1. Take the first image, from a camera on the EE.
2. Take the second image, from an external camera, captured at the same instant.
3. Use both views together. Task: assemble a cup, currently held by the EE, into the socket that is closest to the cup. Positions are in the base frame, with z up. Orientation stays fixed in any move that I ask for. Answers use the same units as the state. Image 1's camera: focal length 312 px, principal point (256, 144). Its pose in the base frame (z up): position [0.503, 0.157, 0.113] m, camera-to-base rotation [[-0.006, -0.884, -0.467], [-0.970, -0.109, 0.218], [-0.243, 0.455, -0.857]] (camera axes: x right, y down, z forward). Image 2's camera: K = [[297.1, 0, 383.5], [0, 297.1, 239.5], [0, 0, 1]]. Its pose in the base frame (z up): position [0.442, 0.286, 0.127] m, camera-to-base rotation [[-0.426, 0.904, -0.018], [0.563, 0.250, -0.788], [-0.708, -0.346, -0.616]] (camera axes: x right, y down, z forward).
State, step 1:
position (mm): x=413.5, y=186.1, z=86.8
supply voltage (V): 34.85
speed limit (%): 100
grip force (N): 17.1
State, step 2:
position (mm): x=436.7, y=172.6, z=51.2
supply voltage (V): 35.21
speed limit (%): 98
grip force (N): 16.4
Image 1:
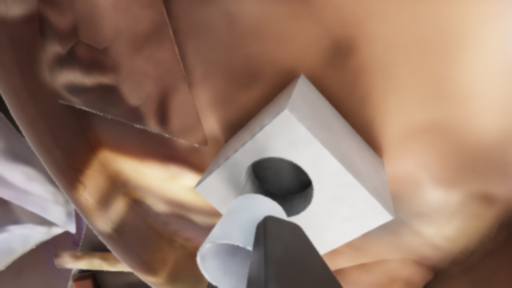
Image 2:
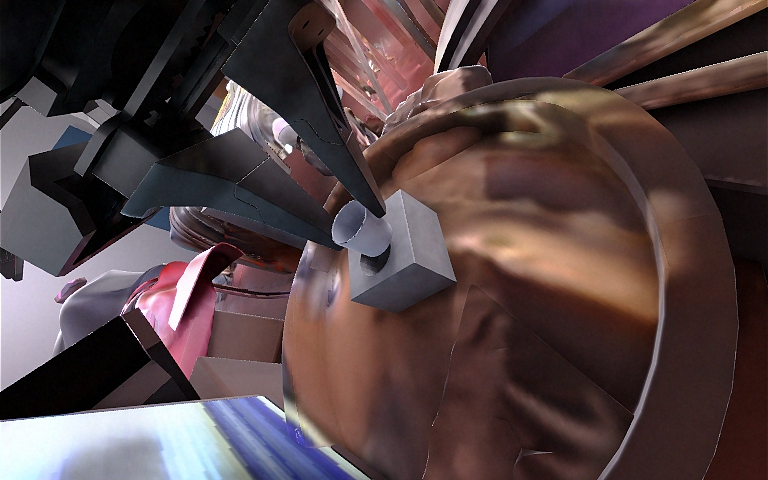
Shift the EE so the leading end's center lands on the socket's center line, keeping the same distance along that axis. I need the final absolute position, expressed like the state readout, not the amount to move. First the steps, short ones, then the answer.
Now at x=436.7, y=172.6, z=51.2
Move by x=7.3, y=-4.3, z=0.0
x: 436.7 + 7.3 = 444.0
y: 172.6 - 4.3 = 168.3
z: 51.2 + 0.0 = 51.2
So: x=444.0, y=168.3, z=51.2
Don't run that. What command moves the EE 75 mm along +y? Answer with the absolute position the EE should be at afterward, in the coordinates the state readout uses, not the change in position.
x=436.7, y=247.6, z=51.2
